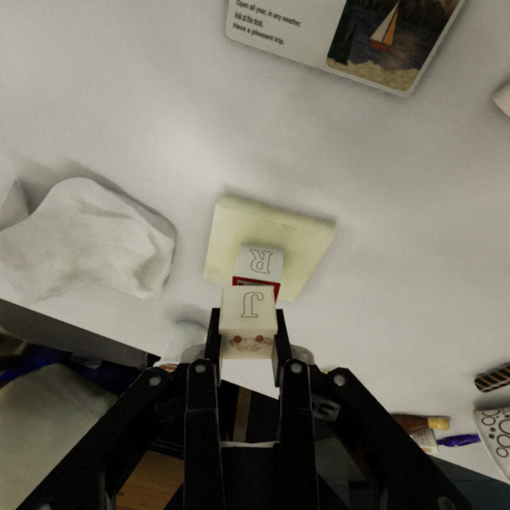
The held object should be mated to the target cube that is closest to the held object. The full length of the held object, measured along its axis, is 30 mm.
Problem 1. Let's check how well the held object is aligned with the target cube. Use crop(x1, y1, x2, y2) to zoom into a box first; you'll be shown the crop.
crop(180, 260, 310, 390)
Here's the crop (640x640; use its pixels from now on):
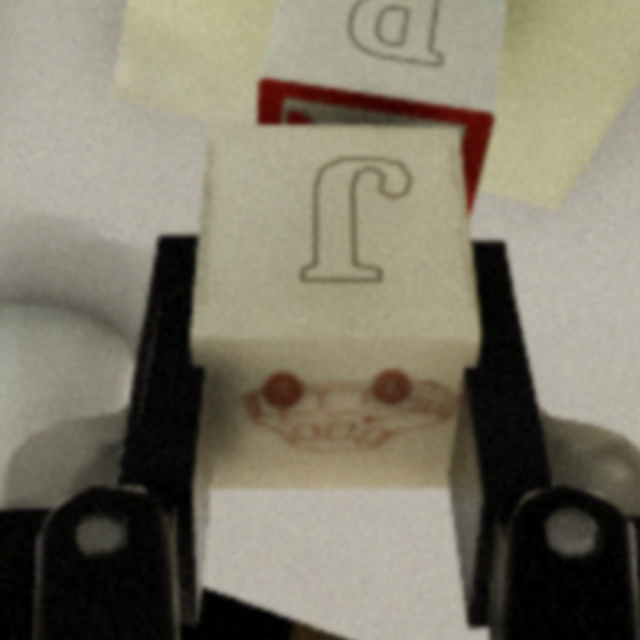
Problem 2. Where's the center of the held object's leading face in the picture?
(330, 204)
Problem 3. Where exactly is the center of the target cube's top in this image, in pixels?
(366, 167)
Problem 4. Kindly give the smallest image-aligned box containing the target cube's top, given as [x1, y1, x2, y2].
[251, 74, 497, 250]
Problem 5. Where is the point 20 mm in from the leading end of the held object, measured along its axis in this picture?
(331, 336)
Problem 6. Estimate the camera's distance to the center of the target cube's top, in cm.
18.1 cm
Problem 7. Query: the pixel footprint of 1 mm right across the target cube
7.7
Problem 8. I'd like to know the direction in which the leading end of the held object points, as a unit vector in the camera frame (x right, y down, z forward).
[-0.03, -0.63, 0.78]
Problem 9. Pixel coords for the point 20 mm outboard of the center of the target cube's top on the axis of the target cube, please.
(343, 301)
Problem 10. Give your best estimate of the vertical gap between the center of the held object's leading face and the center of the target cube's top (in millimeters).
6.2
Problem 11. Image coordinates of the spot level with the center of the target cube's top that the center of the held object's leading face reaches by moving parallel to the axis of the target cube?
(337, 164)
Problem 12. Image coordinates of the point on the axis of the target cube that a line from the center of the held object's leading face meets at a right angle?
(359, 206)
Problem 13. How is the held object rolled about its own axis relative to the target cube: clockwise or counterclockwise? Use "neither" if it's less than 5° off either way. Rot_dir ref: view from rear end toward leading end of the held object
neither
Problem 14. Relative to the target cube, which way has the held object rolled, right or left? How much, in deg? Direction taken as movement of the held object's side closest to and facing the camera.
3° left
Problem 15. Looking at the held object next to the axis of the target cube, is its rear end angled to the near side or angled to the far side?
Near side
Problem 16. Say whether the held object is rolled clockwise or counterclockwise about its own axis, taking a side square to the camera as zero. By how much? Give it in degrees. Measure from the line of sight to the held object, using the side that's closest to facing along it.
2° clockwise
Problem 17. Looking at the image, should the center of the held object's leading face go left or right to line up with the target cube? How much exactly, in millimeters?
3.7 mm right
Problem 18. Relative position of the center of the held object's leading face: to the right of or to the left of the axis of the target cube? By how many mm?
3.7 mm left
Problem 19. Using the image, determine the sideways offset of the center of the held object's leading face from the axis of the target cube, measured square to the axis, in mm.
3.7
